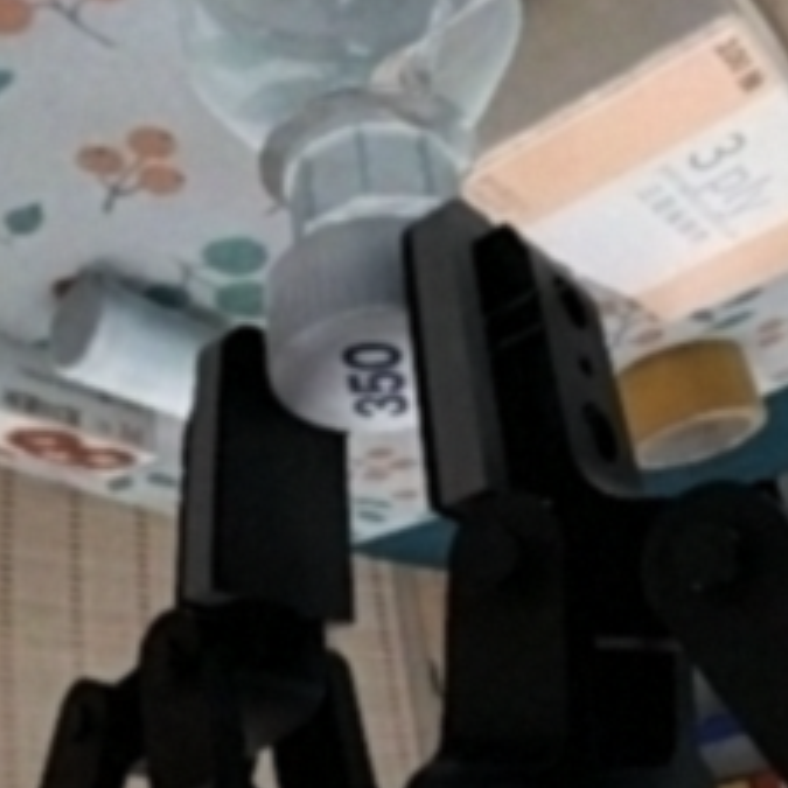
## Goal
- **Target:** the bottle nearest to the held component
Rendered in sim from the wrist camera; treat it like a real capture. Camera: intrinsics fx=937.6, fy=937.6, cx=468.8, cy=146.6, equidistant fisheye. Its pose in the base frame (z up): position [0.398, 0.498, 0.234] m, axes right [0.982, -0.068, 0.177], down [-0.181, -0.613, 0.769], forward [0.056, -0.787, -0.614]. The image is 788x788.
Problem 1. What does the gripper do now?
Swing the held component's tail end 7° farther from the camera, pivoting on its leading end. Shift the held component 2 mm right. Then slide it straight on.
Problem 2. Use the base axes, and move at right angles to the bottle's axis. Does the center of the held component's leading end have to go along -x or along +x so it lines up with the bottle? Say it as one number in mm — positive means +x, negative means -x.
2
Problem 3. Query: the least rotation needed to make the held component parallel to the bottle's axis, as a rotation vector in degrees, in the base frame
[7, 0, 0]
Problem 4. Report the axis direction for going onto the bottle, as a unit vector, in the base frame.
[0.00, 0.00, -1.00]
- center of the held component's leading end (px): (374, 287)
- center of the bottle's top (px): (381, 245)
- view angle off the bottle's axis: 57°
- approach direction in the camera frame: [-0.18, -0.77, 0.61]
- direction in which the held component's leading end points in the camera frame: [-0.17, -0.69, 0.70]
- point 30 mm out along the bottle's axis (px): (413, 448)
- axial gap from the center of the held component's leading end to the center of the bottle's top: 6 mm
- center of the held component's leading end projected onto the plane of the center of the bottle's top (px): (369, 248)
